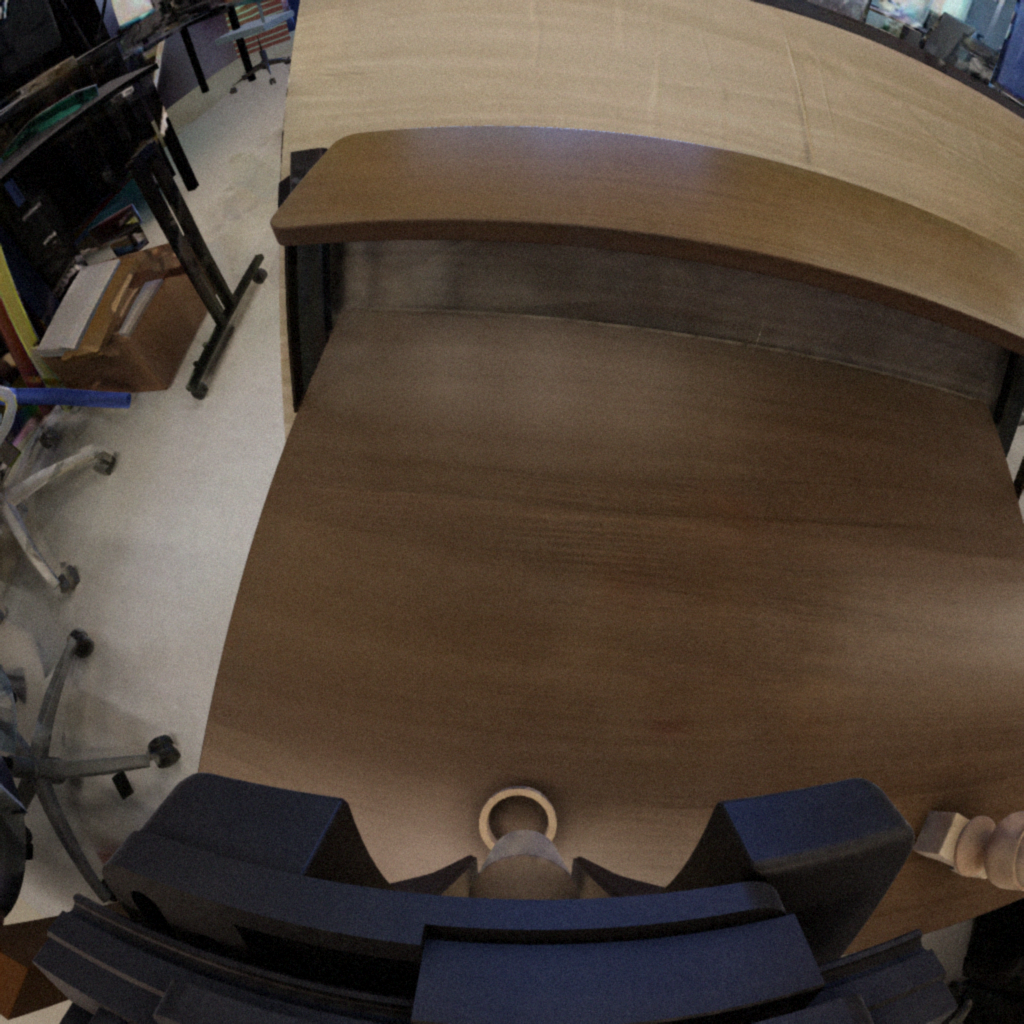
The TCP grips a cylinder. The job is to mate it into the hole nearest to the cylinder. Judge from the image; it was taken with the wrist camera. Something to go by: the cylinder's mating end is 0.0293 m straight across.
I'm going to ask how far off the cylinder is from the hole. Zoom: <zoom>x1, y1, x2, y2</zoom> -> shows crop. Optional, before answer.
<zoom>410, 730, 620, 940</zoom>
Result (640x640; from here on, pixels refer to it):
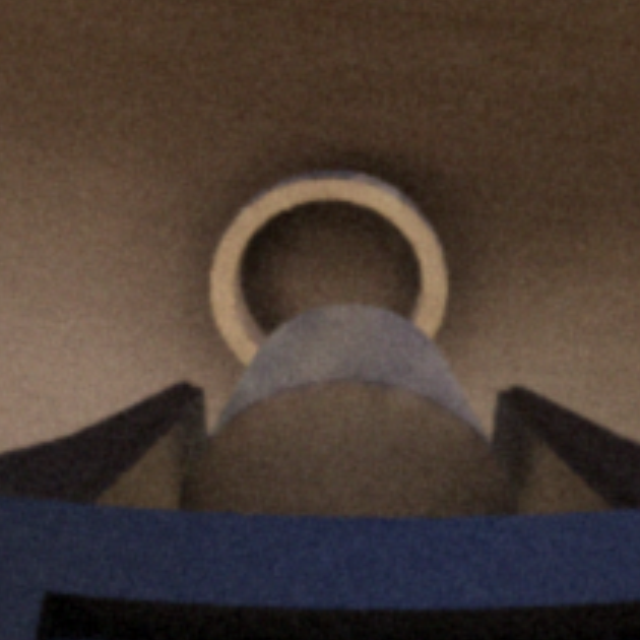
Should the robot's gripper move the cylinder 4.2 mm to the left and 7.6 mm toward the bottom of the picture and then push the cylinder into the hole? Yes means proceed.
No. That move goes the wrong way. Tilt the cylinder's back end 5 degrees toward the bottom of the picture, pivoting on its leading end. Shift the cylinder 4.2 mm to the left and 7.6 mm toward the top of the picture. Then slide it straight in.
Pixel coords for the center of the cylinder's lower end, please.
[348, 402]
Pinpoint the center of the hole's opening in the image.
[328, 288]
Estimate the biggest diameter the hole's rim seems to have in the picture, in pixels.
191
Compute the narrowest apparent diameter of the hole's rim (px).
175
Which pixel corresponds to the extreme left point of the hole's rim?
[232, 287]
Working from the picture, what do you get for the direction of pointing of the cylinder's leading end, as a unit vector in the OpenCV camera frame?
[0.02, 0.50, 0.87]
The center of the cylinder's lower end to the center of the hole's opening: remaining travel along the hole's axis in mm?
Hard to tell from nearly end-on: about 34 to 64 mm. A side view would help.
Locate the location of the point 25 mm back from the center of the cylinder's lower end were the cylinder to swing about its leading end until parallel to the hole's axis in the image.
[345, 446]
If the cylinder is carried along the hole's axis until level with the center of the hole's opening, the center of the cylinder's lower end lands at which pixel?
[353, 329]
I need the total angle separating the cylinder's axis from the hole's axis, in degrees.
5
